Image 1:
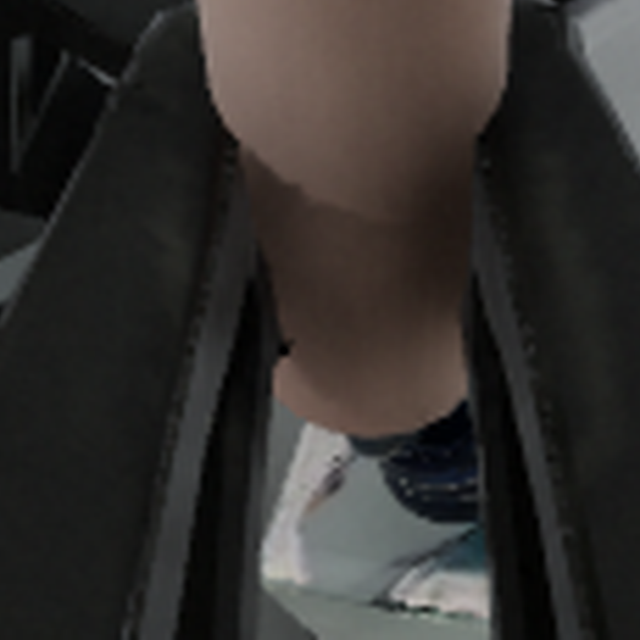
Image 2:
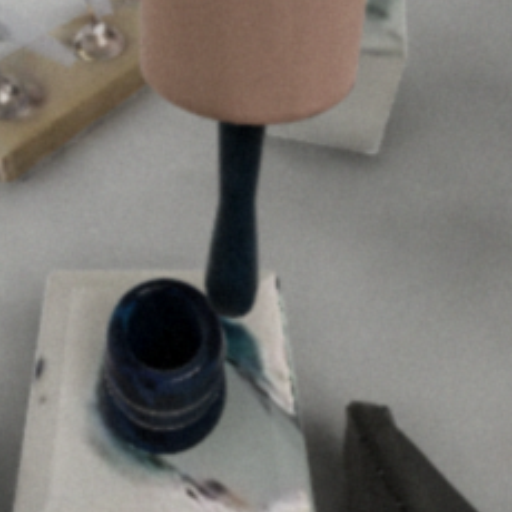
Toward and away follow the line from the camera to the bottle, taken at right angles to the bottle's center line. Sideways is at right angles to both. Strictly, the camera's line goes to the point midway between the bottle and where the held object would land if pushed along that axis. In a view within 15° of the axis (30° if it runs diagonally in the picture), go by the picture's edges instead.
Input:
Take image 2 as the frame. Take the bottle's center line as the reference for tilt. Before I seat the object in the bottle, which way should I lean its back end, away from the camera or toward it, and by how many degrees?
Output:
Toward the camera, by 12 degrees.
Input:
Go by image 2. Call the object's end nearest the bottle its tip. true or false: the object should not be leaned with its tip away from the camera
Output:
false
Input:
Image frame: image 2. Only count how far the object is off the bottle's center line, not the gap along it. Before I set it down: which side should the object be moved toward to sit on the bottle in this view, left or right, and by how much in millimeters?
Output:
Left, 6.0 millimeters
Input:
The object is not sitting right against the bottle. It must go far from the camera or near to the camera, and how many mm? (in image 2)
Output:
Far from the camera, by 0.7 mm.
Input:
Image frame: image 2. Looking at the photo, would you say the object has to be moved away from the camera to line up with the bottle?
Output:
Yes
